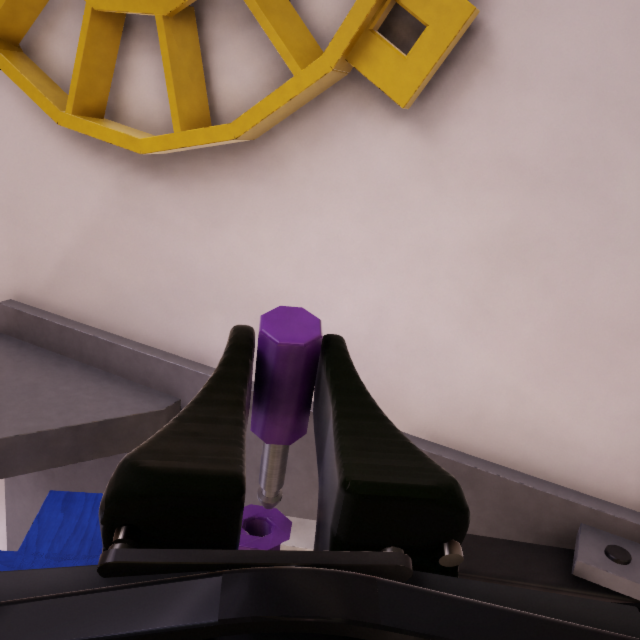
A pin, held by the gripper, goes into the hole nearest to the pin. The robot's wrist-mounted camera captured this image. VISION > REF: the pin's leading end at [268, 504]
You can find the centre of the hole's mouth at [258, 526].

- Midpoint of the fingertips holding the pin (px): [287, 345]
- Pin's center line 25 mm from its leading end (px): [274, 453]
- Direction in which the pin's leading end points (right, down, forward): [-0.13, 0.78, 0.61]
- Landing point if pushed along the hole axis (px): [266, 525]
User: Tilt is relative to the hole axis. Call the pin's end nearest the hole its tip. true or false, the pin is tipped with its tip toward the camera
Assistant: false
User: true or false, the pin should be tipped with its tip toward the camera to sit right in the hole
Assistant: true
